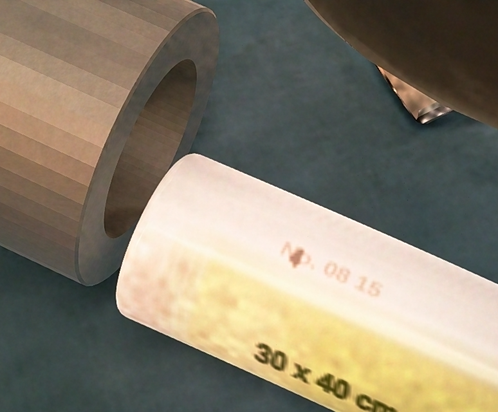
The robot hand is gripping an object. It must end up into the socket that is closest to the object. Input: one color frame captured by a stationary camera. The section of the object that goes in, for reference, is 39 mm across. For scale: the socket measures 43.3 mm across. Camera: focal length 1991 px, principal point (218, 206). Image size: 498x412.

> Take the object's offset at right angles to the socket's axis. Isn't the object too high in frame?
No
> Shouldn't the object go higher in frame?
Yes
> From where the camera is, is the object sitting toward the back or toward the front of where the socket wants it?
front
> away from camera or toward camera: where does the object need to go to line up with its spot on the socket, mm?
away from camera, 8.4 mm
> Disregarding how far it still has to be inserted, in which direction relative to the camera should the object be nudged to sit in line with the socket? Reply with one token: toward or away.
away
